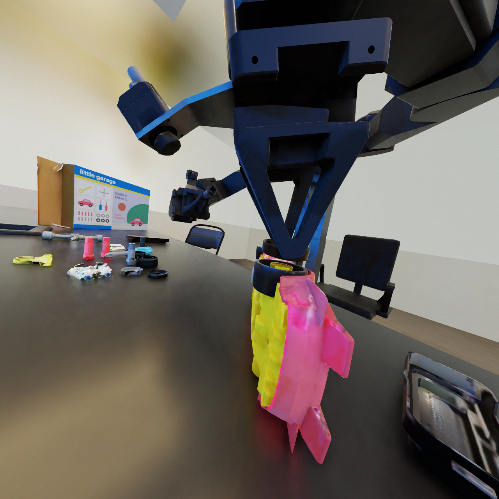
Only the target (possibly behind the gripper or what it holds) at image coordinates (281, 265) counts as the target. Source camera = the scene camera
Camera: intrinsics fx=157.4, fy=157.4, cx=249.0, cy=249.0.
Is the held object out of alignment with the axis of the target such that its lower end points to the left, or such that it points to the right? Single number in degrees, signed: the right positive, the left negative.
-1
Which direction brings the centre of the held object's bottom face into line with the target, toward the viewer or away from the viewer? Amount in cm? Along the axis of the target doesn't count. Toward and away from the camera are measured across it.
Hard to tell from this view: probably between 1.20 cm toward and 0.90 cm away. I'd look again from closer, or from another side.
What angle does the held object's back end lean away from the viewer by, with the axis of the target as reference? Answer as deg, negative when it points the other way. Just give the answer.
-7
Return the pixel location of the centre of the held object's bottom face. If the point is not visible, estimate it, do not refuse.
(284, 253)
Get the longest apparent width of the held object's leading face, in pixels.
47
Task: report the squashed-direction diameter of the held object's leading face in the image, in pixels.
11
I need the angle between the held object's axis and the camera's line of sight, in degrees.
76
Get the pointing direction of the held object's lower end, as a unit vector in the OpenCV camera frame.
[-0.14, 0.96, 0.25]
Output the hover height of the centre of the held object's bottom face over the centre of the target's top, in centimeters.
1.11
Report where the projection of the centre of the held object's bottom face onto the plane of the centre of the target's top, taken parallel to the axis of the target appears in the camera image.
(281, 266)
